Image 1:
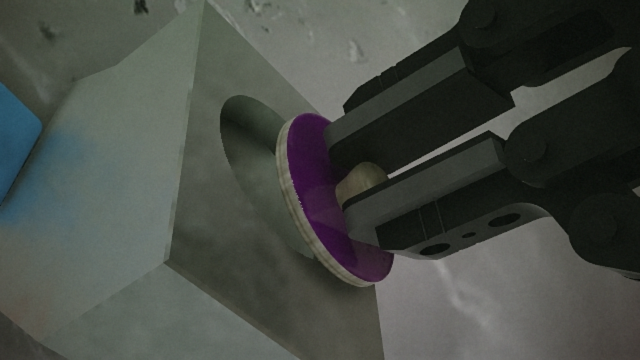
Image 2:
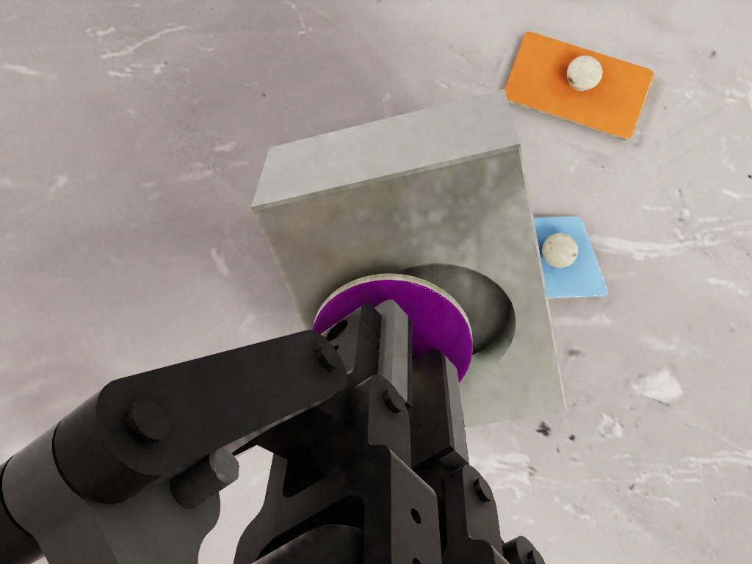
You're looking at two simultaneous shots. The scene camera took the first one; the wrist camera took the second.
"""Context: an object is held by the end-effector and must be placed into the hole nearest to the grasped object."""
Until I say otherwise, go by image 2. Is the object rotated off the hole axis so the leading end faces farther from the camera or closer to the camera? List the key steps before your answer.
If it were straight, the object would be seen about 42° from end-on
It's seen about 36° from end-on
Its rear end leans 42 - 36 = 6° closer to the camera, so its leading end points farther from the camera
Answer: Farther
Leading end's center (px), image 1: (332, 200)
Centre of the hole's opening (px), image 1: (285, 175)
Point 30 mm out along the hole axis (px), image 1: (392, 107)
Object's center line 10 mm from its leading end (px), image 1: (368, 183)
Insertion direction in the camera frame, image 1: [-0.78, 0.49, 0.38]
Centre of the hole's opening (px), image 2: (434, 328)
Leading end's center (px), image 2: (391, 340)
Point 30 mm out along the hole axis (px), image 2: (439, 411)
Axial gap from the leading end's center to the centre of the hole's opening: 5.1 mm
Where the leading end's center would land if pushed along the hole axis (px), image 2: (392, 328)
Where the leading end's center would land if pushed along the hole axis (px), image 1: (315, 211)
